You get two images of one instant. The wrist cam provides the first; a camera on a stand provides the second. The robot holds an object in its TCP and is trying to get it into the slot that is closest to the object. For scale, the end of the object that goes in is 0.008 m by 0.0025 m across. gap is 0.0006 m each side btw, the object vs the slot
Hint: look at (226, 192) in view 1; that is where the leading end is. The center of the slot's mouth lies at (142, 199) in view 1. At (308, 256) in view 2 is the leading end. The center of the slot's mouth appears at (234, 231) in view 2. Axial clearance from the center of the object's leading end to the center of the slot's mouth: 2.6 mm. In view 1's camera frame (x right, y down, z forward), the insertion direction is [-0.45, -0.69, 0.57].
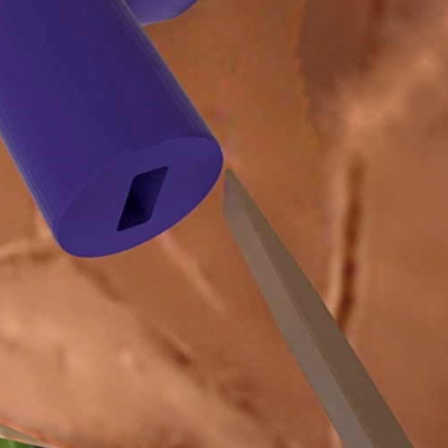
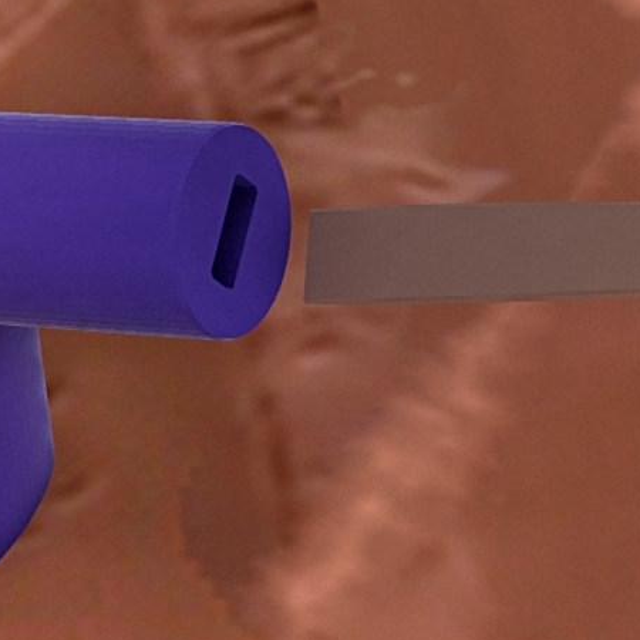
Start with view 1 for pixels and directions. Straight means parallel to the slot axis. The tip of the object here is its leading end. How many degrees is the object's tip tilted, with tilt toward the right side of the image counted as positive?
2°

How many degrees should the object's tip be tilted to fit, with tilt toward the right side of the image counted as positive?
-2°

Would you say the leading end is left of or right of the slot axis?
right

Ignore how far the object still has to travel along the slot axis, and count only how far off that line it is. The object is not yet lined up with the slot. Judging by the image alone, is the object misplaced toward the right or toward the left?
Toward the right

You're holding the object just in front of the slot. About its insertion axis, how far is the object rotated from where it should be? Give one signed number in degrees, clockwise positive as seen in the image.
-13°

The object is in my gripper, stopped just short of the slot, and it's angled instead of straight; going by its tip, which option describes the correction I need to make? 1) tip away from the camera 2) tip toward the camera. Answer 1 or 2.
2

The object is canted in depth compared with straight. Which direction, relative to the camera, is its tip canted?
Away from the camera

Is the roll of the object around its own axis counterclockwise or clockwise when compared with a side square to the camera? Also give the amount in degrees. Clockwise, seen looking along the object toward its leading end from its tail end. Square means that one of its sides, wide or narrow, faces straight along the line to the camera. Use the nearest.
clockwise, 18°
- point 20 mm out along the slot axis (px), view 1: (251, 382)
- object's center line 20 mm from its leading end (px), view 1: (333, 372)
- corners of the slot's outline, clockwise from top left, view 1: (134, 175), (169, 164), (149, 221), (115, 232)
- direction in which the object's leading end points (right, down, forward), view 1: [-0.39, -0.67, 0.63]
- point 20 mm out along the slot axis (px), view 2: (445, 244)
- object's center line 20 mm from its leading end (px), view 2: (513, 252)
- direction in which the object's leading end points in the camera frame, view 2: [-0.76, 0.03, 0.65]
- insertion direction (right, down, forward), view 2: [-0.79, -0.04, 0.61]
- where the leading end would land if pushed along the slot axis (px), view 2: (281, 254)
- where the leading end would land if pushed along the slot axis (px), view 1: (212, 171)

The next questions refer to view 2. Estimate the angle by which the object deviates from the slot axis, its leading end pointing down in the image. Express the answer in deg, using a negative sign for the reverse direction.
+4

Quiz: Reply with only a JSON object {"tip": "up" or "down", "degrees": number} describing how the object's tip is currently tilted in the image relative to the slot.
{"tip": "down", "degrees": 4}
